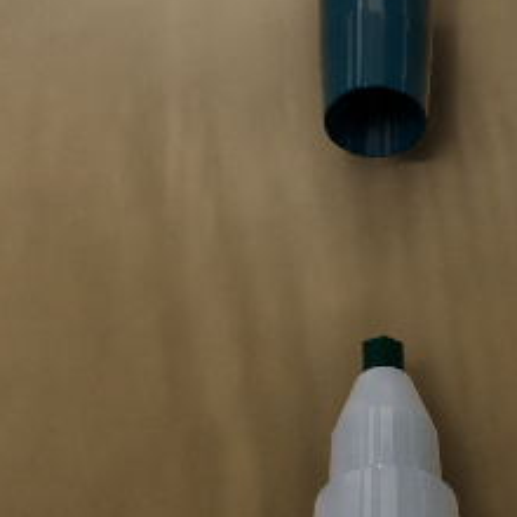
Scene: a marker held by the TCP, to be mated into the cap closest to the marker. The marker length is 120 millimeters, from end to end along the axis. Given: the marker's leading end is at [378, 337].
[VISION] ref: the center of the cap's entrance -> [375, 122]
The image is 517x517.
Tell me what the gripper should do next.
Tilt the marker's tail end 2.6° to the far side, pivoting on its leading end. Move the marker 3 mm to the near side. Then push it straight in.

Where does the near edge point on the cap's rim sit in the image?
[375, 86]

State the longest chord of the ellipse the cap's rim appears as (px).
97 px

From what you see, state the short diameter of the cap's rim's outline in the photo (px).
69 px

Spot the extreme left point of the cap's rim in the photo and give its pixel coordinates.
[326, 122]

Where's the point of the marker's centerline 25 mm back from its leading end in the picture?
[381, 514]

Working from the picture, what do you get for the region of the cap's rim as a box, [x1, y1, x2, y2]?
[327, 87, 423, 156]

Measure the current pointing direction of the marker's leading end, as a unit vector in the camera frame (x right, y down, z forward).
[-0.03, -0.68, 0.73]

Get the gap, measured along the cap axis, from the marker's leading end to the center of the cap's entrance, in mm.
34 mm
